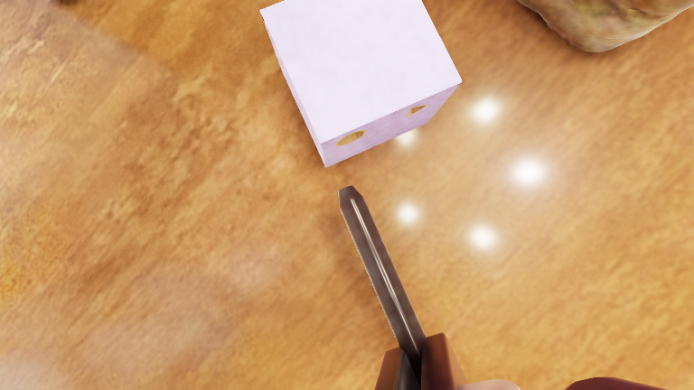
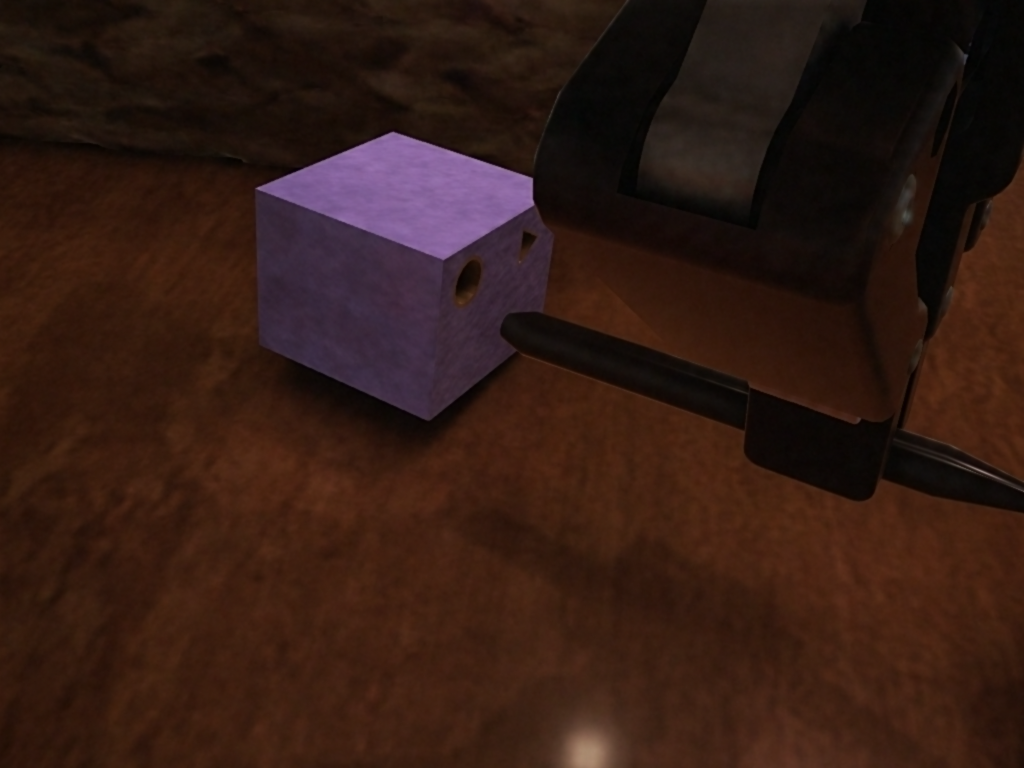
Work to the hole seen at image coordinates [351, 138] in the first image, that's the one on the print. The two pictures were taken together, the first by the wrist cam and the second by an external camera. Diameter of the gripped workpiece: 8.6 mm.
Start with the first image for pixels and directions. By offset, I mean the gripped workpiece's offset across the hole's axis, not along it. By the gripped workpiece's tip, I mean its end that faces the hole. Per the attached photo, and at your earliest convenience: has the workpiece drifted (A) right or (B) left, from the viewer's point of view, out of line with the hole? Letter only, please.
B
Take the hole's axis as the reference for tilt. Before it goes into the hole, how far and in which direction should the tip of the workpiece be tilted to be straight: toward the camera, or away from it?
4° toward the camera
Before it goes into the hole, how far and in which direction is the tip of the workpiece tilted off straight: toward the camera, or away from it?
4° away from the camera
